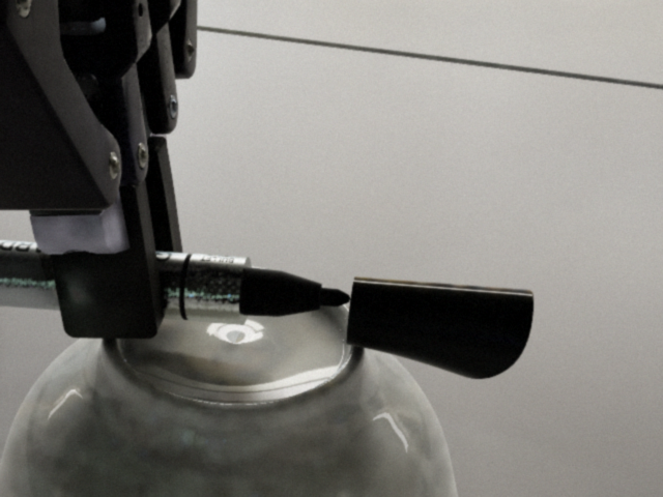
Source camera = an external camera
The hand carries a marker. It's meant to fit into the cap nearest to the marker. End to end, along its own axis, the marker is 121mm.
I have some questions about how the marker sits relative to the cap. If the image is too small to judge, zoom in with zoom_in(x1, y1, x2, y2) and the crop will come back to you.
zoom_in(240, 240, 370, 370)
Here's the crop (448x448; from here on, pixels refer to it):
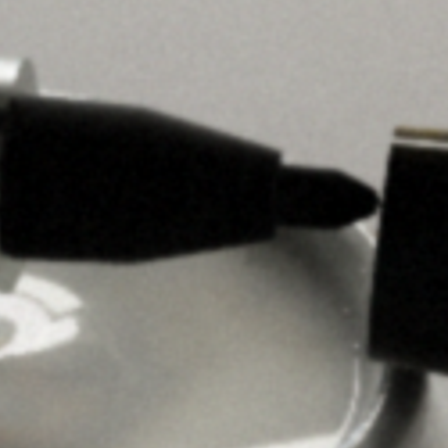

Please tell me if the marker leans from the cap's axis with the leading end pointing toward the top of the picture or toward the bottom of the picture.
up

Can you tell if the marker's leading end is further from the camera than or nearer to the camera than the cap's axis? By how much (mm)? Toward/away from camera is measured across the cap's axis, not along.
Can't tell exactly from this view: somewhere between 5 mm nearer and 15 mm further. I'd look again from closer, or from another side.

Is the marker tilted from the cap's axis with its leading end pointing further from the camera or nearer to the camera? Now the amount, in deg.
nearer, 1.5°

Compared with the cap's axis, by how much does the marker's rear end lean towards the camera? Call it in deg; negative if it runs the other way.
-1.5

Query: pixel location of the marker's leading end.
[381, 202]

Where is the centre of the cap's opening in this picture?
[382, 243]

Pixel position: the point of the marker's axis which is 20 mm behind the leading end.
[76, 180]

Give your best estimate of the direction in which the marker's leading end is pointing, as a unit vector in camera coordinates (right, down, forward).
[0.99, 0.07, -0.10]

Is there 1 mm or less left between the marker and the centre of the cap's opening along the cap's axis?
yes

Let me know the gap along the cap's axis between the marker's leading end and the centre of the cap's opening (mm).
0 mm

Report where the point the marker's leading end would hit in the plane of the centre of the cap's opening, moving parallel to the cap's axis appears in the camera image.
[385, 203]
